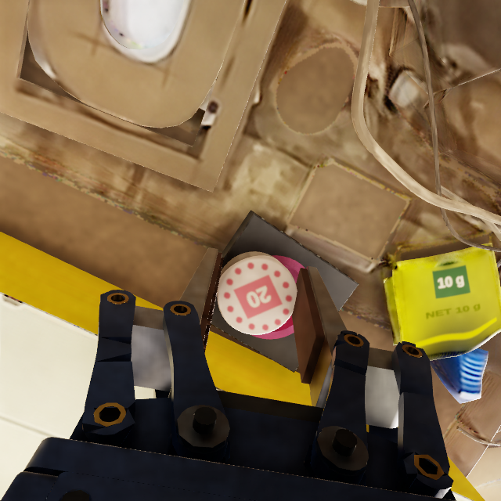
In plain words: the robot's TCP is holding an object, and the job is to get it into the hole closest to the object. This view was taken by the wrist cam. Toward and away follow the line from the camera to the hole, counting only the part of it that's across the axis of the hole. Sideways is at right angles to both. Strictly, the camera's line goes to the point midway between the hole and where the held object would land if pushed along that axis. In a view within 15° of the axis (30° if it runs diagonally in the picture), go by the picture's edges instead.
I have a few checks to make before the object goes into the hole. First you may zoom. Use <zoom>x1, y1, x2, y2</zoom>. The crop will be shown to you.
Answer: <zoom>140, 160, 330, 350</zoom>
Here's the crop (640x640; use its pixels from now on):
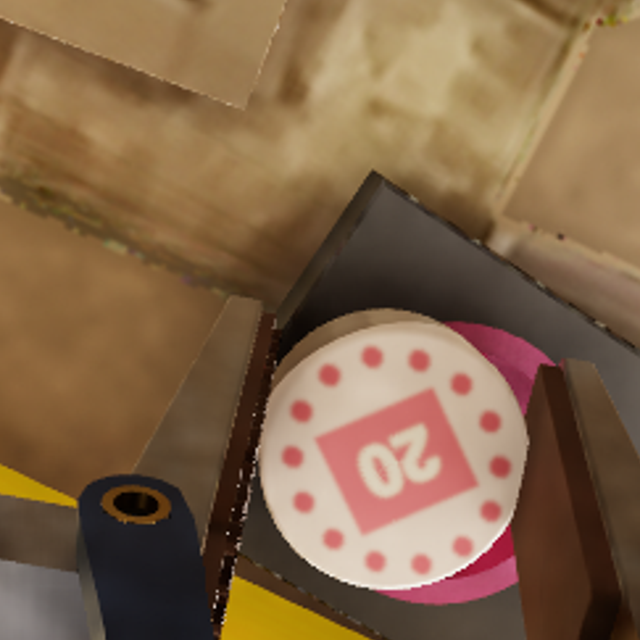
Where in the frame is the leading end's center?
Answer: [382, 431]
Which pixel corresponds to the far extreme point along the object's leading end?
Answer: [432, 537]
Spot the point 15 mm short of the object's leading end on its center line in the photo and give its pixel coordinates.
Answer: [396, 460]
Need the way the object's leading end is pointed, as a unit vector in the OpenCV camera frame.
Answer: [-0.11, -0.16, 0.98]
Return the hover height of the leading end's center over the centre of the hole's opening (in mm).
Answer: 9.1 mm
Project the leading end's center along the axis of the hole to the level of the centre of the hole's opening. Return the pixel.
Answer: [374, 411]
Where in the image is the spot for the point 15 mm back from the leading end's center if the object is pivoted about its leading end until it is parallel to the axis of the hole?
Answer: [396, 467]
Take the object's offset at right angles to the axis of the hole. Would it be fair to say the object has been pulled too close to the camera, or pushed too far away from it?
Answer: pulled
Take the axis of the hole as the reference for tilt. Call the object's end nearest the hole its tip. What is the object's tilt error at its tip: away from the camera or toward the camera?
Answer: The tip is off by 3° away from the camera.
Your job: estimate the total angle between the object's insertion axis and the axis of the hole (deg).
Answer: 3 deg
